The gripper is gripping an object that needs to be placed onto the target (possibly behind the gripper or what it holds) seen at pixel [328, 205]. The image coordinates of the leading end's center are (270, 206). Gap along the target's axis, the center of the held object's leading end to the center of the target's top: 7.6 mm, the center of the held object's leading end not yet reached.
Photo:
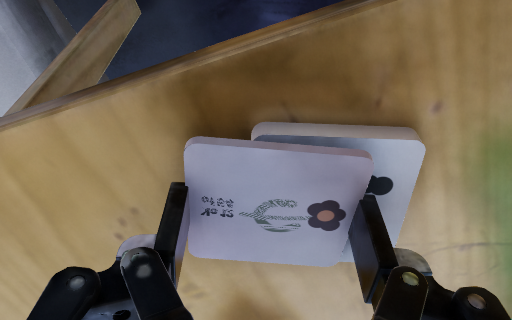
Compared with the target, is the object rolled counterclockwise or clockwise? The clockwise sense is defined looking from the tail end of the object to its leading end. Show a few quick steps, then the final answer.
Across its leading end, its midline runs from (187, 200) to (353, 213)
Matched to the target, that would run from (187, 201) to (353, 211)
So it's rolled about 2° clockwise
Answer: Clockwise

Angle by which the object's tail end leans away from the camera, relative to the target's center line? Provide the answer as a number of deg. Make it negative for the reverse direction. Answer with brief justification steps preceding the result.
If it were straight, the object would be seen about 40° from end-on
It's seen about 49° from end-on
Its tail end leans 49 - 40 = 9° away from the camera, so its leading end points toward the camera
Answer: +9

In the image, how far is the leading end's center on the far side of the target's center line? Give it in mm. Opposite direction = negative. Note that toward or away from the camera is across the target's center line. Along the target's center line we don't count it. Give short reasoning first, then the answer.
Leading end at (270, 206), target at (328, 205)
Gap along the axis ≈ 7.6 mm
Pushed straight on, it lands at (270, 195)
Its miss has a component of 17.4 px toward the camera
Scale that way ≈ 1.78 px/mm
Offset = 17.4 / 1.78 = 9.8 mm
Answer: -9.8

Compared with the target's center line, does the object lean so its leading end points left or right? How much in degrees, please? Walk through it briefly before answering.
Leading end at (270, 206)
10 mm back along its center line: (270, 225)
If it were straight, that would be at (271, 223)
The difference has a component of 1.2 px left
At about 2.52 px/mm, that's 1.2 / 2.52 = 0.5 mm
Its tail end leans asin(0.5 / 10) = 3° that way, so its leading end points right
Answer: Right, 3°

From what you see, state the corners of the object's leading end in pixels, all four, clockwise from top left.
(184, 134), (376, 150), (335, 260), (189, 249)

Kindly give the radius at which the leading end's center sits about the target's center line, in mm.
26.3 mm

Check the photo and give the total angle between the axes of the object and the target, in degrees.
9°
